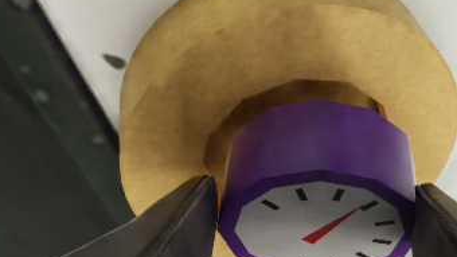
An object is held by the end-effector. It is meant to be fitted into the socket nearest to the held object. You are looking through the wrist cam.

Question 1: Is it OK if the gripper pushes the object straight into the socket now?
No. Swing the object's rear end 16.0° right and 4.7° closer to the camera, pivoting on its leading end. Move the object 4.6 mm left and 4.4 mm farther from the camera. Then slide it straight in.
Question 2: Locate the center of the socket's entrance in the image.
(299, 158)
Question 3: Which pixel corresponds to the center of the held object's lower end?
(319, 163)
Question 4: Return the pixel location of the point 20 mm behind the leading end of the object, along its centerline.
(319, 231)
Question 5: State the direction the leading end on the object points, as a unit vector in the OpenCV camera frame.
[0.02, -0.72, 0.69]
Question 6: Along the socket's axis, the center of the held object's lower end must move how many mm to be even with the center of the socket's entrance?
8.4 mm
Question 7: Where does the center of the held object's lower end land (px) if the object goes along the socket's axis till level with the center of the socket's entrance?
(311, 141)
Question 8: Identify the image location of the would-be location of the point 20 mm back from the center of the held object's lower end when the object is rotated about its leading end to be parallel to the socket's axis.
(341, 222)
